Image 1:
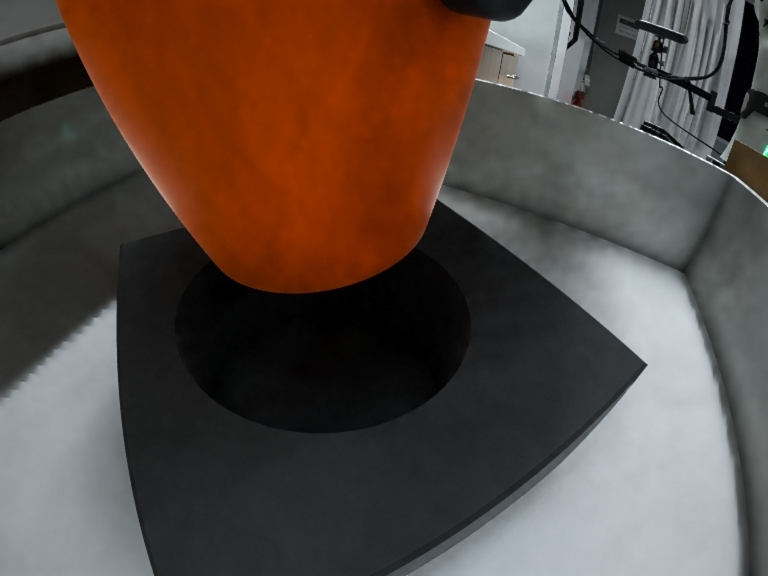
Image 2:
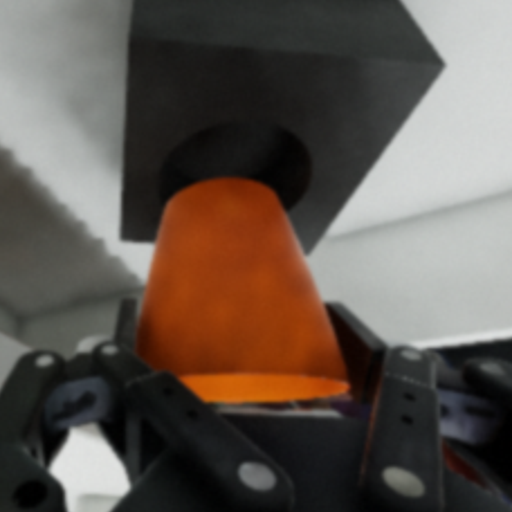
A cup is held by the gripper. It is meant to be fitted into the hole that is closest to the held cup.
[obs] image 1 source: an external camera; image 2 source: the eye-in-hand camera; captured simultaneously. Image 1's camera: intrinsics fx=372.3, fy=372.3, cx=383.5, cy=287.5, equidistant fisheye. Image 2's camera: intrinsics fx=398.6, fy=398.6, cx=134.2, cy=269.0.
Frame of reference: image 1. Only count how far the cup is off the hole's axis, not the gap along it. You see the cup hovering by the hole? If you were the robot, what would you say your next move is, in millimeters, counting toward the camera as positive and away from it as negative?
+7.5 mm
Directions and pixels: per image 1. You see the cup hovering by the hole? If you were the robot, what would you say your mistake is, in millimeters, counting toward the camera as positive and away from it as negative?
-7.5 mm
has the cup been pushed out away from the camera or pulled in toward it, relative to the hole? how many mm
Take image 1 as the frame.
pushed out away from the camera, 7.5 mm
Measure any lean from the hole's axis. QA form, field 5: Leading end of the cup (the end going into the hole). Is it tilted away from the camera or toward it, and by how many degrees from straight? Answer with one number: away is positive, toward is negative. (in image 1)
6°
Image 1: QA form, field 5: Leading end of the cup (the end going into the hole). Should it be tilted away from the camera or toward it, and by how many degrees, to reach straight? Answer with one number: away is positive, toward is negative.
-6°
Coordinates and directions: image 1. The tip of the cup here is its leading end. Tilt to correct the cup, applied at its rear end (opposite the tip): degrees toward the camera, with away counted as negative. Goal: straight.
-6°
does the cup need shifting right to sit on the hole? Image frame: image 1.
yes
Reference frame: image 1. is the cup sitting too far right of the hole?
no
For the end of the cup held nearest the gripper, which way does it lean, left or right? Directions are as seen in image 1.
left
